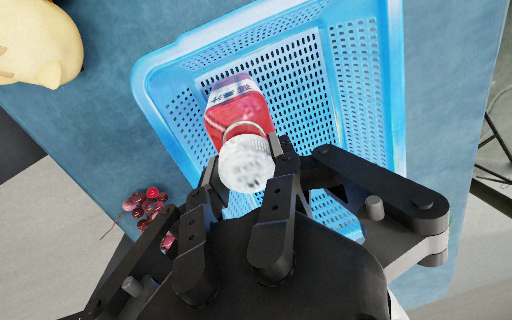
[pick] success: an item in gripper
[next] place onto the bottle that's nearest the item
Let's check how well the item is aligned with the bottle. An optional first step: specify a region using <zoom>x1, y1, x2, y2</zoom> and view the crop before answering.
<zoom>190, 100, 290, 200</zoom>
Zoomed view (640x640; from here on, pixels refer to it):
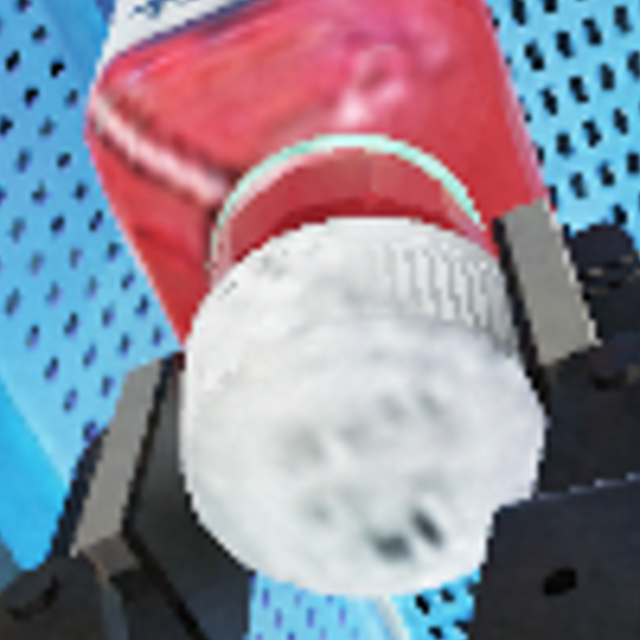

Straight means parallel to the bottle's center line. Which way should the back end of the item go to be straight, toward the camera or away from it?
Toward the camera, by 8.7°.

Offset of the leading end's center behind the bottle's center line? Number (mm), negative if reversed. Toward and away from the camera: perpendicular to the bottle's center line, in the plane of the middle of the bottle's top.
2.1

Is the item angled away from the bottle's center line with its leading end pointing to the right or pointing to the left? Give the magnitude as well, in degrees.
2.7 degrees right
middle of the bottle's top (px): [361, 335]
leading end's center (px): [366, 371]
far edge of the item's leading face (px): [390, 501]
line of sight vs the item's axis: 37.4 degrees
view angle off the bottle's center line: 27.1 degrees
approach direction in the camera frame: [-0.12, -0.48, 0.87]
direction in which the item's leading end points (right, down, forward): [-0.09, -0.61, 0.79]
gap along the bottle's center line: 4.9 mm
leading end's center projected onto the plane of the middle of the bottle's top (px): [362, 351]
